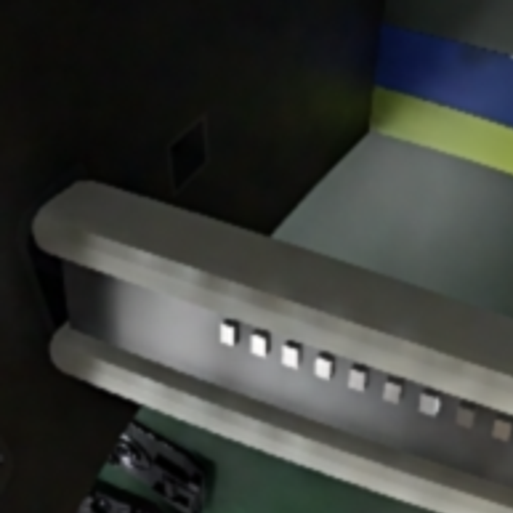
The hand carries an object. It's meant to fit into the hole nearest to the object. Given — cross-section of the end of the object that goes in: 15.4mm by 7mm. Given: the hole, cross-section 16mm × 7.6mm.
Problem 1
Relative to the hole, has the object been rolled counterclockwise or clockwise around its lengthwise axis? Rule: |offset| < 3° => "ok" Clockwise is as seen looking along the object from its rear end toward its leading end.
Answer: clockwise
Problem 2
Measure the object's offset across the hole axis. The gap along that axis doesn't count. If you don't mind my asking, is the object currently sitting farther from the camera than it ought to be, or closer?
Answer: closer
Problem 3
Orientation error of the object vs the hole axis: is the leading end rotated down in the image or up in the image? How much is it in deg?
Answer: 0.9° down
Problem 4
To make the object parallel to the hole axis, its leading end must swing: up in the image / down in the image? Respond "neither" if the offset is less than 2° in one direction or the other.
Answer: neither
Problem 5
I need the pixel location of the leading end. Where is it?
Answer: (60, 273)
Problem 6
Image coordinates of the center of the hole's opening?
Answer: (72, 275)
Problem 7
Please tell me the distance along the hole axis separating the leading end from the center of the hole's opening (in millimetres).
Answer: 3
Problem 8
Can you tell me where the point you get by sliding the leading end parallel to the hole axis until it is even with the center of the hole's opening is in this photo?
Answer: (41, 265)
